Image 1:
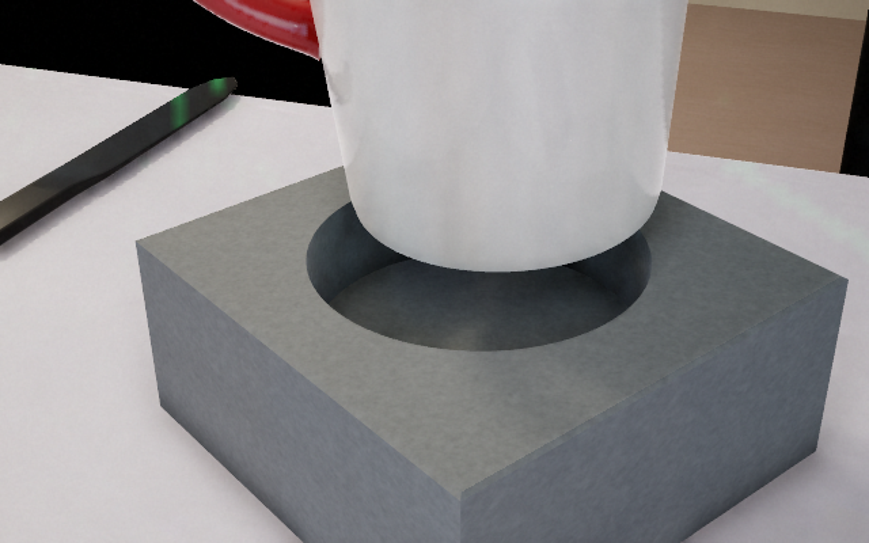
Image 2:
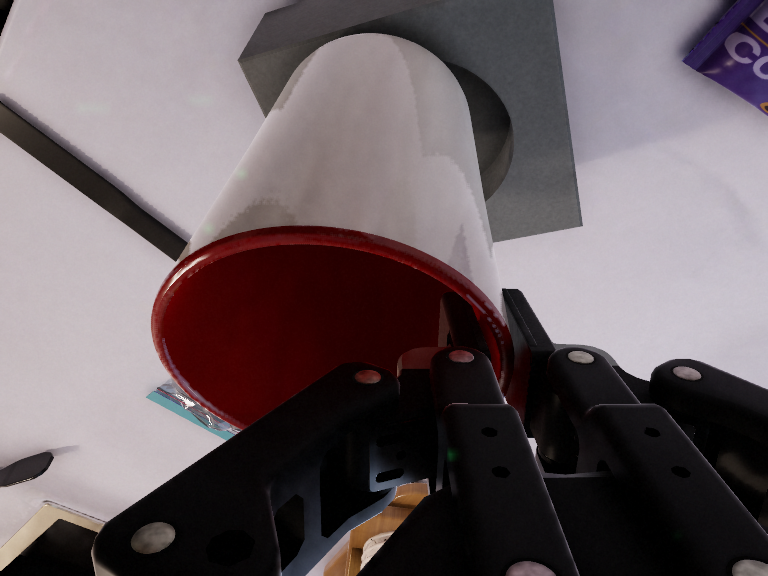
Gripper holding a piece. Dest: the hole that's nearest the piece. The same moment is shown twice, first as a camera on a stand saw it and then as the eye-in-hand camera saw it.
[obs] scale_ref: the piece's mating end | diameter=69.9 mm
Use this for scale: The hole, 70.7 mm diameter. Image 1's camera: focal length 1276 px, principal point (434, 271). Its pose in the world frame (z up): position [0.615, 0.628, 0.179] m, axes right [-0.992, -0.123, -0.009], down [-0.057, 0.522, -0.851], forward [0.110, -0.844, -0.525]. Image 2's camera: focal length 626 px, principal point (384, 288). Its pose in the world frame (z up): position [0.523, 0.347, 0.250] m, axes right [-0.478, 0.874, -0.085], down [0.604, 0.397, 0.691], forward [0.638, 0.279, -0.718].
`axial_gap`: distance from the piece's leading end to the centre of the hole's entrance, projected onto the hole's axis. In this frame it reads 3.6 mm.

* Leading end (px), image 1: (505, 192)
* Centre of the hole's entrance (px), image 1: (478, 252)
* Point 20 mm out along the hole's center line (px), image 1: (479, 165)
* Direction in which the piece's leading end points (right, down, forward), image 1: [0.06, 0.84, 0.53]
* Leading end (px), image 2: (376, 121)
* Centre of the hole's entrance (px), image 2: (417, 149)
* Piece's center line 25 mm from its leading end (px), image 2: (368, 163)
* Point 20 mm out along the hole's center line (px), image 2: (415, 180)
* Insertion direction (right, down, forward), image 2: [0.08, -0.69, 0.72]
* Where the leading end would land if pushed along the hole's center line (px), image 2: (377, 116)
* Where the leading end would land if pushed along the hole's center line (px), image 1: (504, 207)
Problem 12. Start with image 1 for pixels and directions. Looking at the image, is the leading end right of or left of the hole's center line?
Right
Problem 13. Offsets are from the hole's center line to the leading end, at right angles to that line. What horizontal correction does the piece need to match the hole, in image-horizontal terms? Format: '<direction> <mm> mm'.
left 5 mm
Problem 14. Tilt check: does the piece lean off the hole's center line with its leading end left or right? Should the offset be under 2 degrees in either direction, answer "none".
Right
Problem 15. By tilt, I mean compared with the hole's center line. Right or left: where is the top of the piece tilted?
left
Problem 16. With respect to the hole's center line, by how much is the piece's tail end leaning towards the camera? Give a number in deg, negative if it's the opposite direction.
0.9
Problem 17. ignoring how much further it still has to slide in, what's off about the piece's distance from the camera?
it's too far
